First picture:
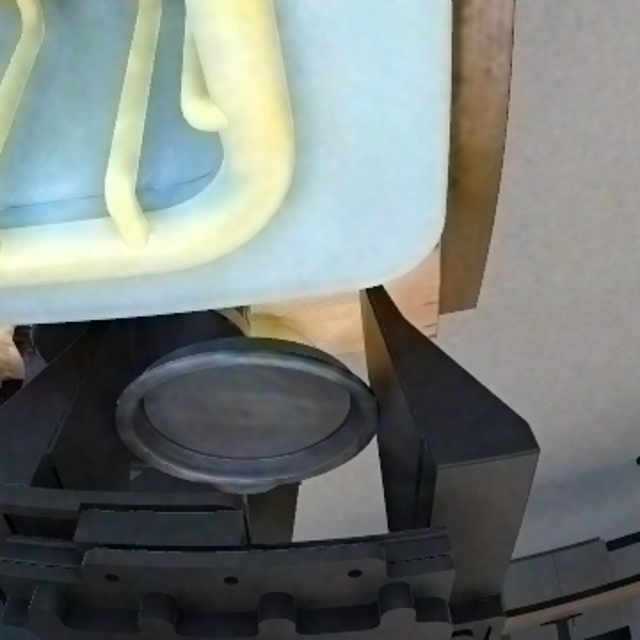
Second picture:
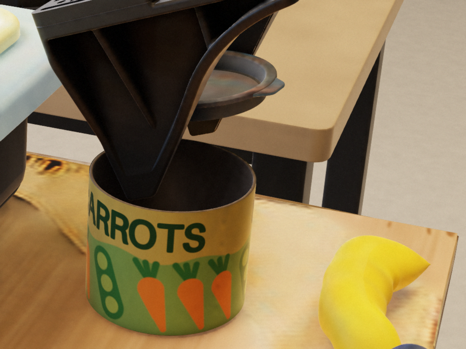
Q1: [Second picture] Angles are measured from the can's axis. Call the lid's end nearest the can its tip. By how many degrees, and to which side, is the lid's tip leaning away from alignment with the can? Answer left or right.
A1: 7 degrees, right
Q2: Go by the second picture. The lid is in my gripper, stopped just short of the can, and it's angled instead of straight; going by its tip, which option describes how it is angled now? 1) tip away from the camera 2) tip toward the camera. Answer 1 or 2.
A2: 2
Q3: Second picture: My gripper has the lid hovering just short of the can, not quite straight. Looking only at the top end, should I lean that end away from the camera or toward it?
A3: Toward the camera.
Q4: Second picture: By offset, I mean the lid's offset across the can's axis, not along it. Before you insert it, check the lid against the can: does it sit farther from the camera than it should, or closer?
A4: Farther
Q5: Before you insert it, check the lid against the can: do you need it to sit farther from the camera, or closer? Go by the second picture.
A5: Closer
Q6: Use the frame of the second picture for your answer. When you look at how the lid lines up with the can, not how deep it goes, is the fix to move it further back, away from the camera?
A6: No
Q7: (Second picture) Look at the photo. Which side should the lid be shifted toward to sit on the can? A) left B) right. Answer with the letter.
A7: A
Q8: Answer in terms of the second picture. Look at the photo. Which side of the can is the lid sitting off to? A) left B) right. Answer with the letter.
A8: B
